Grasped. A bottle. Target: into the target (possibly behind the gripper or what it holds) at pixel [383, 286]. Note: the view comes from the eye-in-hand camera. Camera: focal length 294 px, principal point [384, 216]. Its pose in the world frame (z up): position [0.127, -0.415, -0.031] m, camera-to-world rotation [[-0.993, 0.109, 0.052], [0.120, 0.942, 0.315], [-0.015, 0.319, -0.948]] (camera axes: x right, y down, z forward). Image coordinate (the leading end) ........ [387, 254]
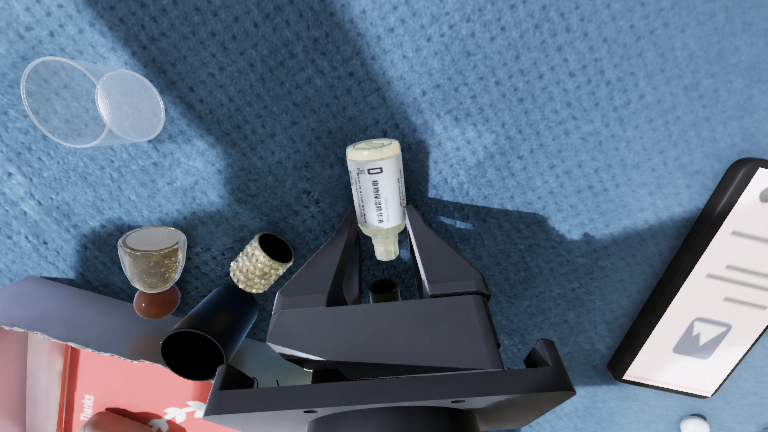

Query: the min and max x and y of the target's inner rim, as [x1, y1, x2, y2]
[370, 279, 396, 293]
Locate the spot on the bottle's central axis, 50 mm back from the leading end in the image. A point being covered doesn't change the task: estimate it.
[376, 172]
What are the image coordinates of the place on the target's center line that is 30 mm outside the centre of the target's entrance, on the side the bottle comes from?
[377, 240]
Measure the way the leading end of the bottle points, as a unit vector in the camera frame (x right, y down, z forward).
[0.12, 0.90, 0.42]
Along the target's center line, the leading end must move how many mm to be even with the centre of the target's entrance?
19.8 mm
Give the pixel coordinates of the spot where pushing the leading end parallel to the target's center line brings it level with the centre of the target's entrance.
[390, 283]
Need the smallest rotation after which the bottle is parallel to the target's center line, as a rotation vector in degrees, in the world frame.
[7, 0, 0]
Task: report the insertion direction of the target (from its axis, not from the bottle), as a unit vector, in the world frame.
[0.00, 1.00, 0.01]
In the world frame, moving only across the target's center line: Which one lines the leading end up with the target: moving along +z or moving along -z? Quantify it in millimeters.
+z, 2.0 mm
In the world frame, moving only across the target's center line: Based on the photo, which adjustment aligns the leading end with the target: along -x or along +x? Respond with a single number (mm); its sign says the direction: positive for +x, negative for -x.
4.4
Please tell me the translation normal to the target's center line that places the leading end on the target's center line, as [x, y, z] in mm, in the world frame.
[4.4, 0.0, 2.0]
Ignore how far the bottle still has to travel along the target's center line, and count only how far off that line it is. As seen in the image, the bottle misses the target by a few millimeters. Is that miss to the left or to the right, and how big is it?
To the right, 4.6 mm
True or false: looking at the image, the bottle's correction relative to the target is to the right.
False
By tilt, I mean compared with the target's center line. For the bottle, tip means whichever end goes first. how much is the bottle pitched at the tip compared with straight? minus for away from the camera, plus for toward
-7°
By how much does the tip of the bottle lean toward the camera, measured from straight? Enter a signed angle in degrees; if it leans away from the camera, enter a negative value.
-7°
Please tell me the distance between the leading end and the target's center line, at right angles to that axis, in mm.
4.8 mm
